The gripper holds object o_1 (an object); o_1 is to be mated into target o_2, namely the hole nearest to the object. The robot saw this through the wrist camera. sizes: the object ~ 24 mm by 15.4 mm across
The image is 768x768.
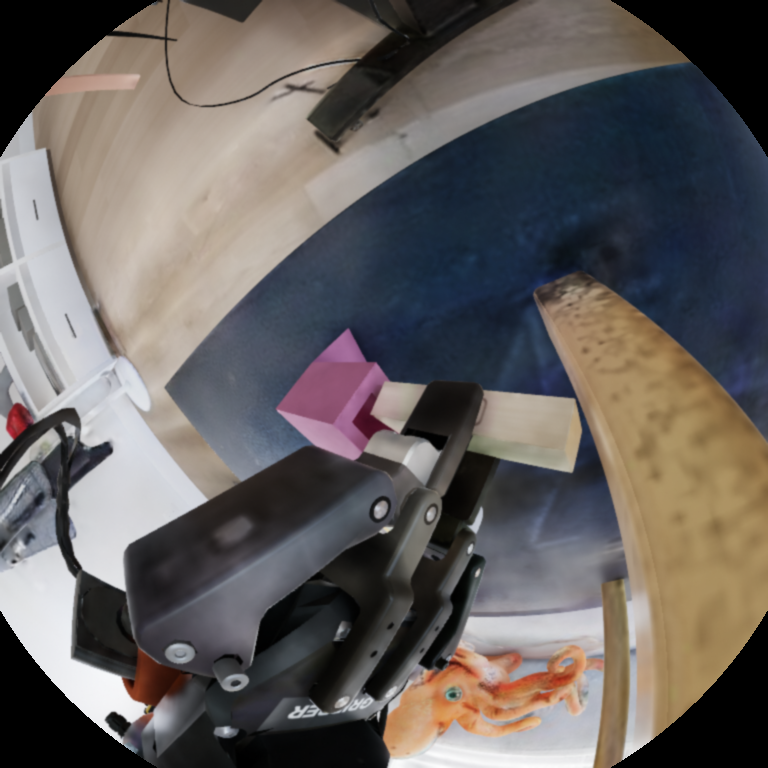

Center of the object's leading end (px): [394, 409]
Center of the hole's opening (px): [377, 424]
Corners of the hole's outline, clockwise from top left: [371, 392], [399, 425], [382, 454], [351, 422]
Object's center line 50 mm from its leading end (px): [501, 427]
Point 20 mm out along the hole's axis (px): [412, 431]
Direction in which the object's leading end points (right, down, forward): [-0.69, -0.07, 0.72]
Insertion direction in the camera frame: [-0.72, -0.05, 0.70]
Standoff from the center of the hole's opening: 6.0 mm
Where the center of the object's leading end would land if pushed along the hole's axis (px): [384, 408]
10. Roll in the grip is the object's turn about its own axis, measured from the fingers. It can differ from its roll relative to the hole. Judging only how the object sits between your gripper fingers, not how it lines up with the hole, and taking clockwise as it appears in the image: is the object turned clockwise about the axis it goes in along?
No
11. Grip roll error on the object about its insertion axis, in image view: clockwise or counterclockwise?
counterclockwise
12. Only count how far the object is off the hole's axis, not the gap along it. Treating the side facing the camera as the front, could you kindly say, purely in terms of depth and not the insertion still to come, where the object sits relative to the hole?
Behind it
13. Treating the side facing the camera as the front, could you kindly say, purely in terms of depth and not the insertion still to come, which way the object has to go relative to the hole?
Toward the front
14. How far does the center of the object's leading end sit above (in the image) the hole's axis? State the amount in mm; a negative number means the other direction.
7.4
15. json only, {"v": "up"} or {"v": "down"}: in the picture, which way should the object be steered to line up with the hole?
{"v": "down"}
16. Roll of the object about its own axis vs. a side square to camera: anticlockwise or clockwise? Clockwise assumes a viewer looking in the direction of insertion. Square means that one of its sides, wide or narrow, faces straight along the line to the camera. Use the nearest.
Clockwise
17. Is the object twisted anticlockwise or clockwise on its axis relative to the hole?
Anticlockwise
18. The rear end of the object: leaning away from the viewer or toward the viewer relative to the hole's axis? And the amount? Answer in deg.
Toward, 1.5°
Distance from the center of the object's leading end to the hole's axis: 7.9 mm
